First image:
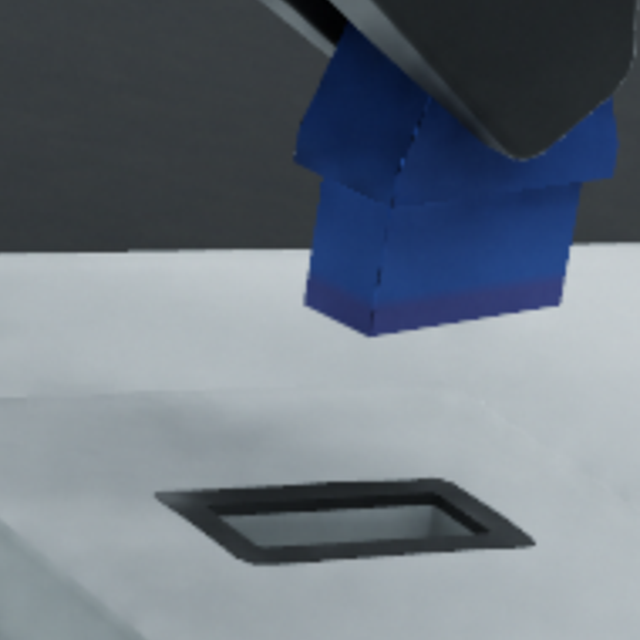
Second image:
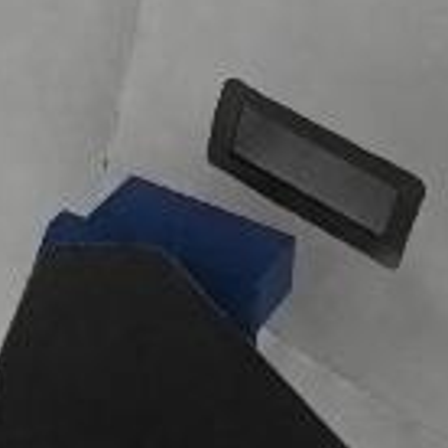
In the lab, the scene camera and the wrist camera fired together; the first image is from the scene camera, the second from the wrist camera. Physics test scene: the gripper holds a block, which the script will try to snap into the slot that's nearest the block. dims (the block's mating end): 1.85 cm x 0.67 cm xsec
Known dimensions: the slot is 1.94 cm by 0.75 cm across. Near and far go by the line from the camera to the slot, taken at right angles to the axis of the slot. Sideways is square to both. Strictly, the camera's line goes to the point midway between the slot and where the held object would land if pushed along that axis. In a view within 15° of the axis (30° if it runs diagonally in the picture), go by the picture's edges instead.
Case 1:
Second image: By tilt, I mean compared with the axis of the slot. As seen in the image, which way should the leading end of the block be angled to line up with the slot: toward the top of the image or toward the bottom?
bottom

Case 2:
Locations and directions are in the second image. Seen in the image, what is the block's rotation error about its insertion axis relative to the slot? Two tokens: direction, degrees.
anticlockwise 11

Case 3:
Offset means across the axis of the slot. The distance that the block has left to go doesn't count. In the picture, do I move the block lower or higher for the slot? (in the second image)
Move it lower in the picture.
